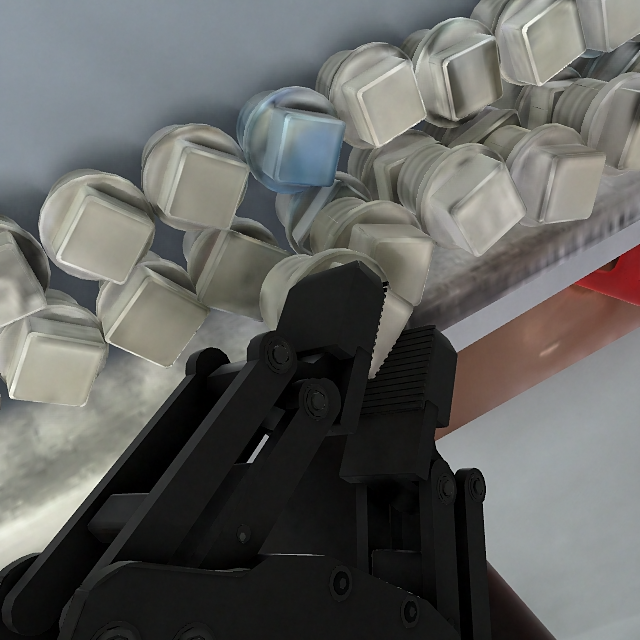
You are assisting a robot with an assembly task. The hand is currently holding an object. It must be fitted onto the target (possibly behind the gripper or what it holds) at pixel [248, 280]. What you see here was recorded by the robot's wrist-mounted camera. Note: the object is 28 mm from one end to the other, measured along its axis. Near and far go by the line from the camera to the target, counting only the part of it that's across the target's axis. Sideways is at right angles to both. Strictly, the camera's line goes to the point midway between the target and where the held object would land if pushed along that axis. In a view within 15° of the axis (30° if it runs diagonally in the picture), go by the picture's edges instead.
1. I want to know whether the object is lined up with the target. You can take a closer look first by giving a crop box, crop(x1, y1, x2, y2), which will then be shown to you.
crop(140, 140, 380, 380)
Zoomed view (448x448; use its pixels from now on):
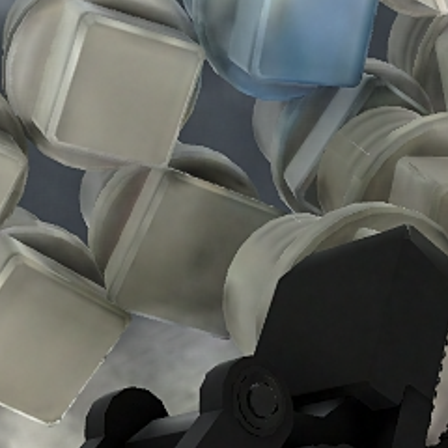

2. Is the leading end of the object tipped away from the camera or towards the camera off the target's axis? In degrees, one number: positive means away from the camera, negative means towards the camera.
4

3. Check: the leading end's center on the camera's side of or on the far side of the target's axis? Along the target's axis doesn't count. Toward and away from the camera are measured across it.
camera's side

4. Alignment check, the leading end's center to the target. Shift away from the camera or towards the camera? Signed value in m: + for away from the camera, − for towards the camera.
0.0020

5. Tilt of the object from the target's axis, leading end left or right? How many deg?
left, 12°
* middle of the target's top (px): [203, 261]
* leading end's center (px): [289, 290]
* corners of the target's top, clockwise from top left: [170, 168], [297, 217], [233, 345], [105, 307]
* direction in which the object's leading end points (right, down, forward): [-0.53, -0.25, 0.81]
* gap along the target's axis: 0.0220 m
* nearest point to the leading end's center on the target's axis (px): [266, 331]
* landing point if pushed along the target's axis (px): [224, 224]
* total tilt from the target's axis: 12°
